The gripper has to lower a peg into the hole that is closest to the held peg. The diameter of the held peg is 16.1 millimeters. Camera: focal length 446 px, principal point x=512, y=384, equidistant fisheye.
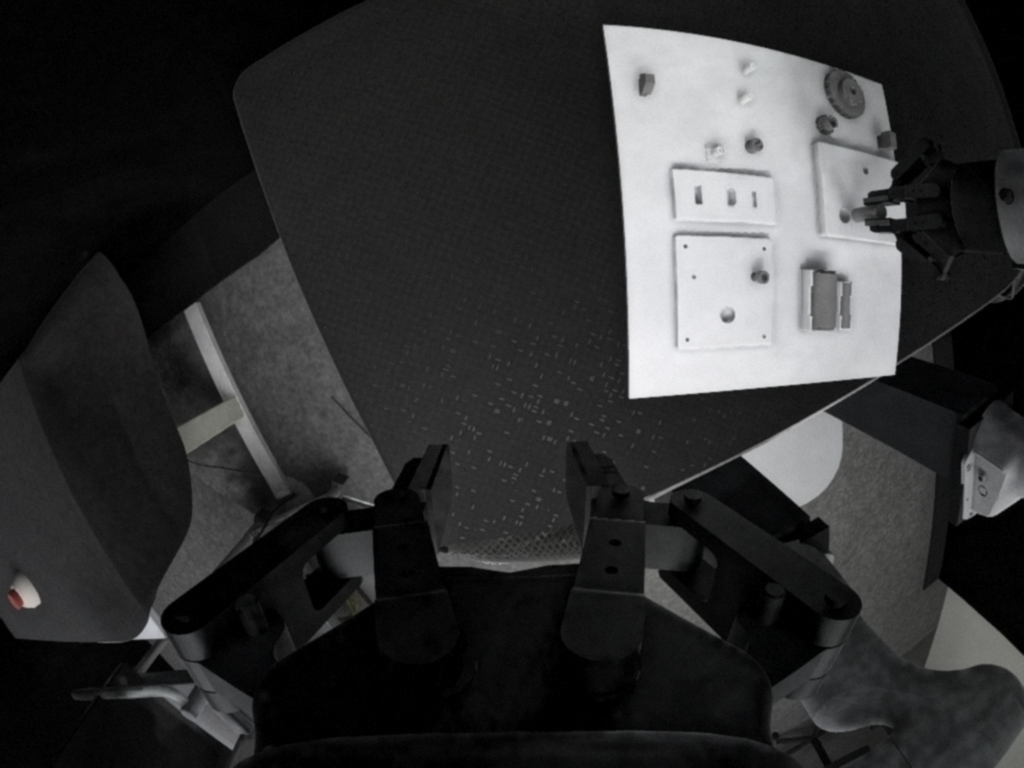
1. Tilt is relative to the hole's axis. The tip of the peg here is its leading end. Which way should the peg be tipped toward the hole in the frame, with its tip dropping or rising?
rising
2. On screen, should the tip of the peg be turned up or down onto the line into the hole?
up
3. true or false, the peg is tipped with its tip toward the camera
false
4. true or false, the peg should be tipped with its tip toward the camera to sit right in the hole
true
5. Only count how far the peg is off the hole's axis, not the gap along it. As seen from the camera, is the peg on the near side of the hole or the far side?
far
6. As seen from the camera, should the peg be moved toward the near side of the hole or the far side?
near
